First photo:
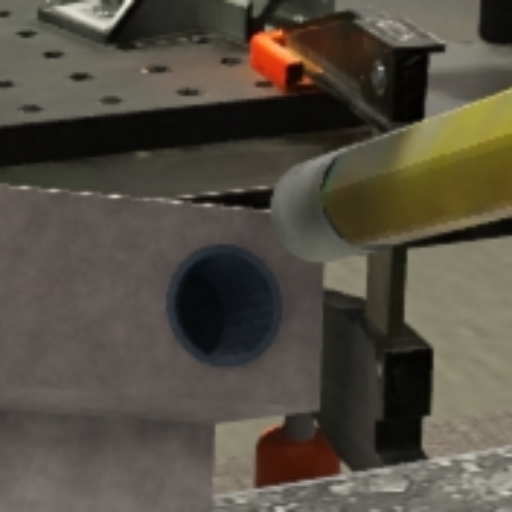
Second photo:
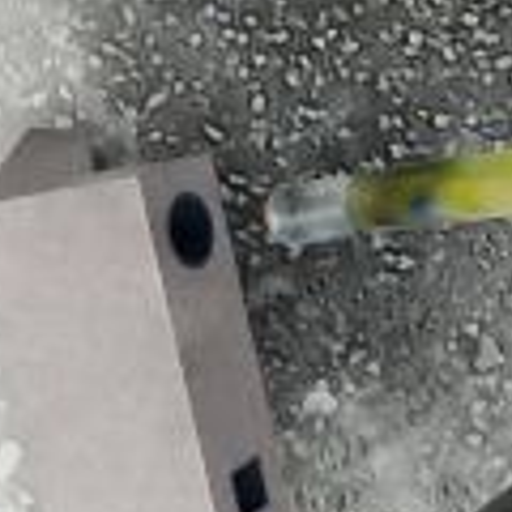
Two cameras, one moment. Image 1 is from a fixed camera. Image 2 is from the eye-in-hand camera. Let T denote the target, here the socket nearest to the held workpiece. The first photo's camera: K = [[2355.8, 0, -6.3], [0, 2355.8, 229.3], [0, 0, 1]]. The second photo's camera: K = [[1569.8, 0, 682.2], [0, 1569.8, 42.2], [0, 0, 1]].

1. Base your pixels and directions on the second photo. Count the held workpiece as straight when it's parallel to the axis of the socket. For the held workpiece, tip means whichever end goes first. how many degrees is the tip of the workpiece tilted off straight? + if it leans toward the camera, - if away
+2°
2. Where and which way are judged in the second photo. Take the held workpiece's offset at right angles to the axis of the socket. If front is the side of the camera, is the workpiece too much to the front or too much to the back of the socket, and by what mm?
Too much to the front, 6 mm.
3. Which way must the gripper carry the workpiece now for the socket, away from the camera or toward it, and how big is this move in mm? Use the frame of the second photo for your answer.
Away from the camera, 6 mm.
